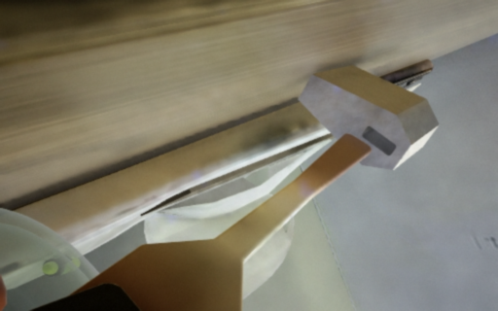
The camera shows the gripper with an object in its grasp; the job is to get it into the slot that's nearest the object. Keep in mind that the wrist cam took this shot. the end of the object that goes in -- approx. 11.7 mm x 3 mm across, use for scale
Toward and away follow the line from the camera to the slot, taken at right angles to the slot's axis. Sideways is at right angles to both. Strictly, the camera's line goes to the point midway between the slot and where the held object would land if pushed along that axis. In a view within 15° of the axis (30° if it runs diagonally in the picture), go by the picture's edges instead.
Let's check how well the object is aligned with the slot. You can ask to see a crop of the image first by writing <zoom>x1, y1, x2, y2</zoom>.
<zoom>320, 80, 450, 210</zoom>
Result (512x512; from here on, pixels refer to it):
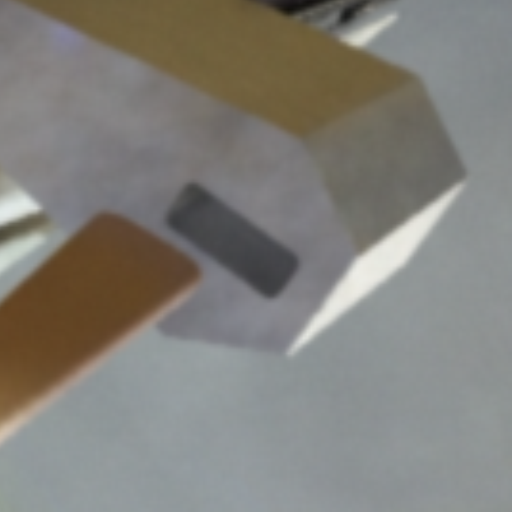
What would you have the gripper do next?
Tilt the object's back end 3.9 deg up in the image and 3.3 deg farther from the camera, pivoting on its leading end. Turn it 3.5 deg clockwise, as seen from its back end. Move the object 3.3 mm down in the image. Then push it straight in.
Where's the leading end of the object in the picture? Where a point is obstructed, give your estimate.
(151, 247)
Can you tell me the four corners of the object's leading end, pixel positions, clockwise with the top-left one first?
(111, 204), (208, 264), (192, 290), (96, 230)
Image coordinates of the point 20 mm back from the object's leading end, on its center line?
(90, 298)
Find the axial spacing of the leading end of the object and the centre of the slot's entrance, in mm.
18.4
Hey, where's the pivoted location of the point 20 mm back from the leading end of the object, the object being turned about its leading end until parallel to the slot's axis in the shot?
(71, 291)
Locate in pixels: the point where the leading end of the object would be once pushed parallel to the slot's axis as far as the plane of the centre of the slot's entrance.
(214, 212)
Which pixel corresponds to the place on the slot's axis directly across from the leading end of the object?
(169, 277)
